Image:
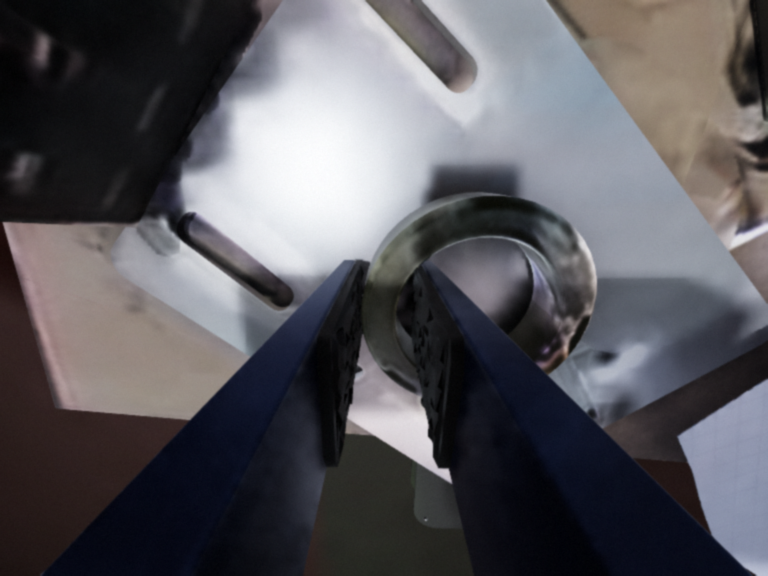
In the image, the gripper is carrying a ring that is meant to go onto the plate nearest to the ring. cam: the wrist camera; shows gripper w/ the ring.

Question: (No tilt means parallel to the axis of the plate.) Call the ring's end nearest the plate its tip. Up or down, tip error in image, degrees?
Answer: Up 5.8°
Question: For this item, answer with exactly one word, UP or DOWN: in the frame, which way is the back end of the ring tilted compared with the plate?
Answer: DOWN
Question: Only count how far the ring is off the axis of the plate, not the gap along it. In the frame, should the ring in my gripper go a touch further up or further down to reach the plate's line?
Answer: up
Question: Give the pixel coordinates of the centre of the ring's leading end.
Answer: x=463, y=297
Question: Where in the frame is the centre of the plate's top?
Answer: x=448, y=288
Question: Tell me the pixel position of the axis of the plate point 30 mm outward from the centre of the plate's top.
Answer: x=476, y=323
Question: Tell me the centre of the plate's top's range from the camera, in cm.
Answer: 10.0 cm
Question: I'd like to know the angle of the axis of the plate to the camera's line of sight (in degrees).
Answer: 22.0°
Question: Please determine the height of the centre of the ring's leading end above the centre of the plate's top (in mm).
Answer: 5 mm
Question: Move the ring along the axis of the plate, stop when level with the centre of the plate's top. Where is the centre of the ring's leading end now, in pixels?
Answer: x=458, y=292
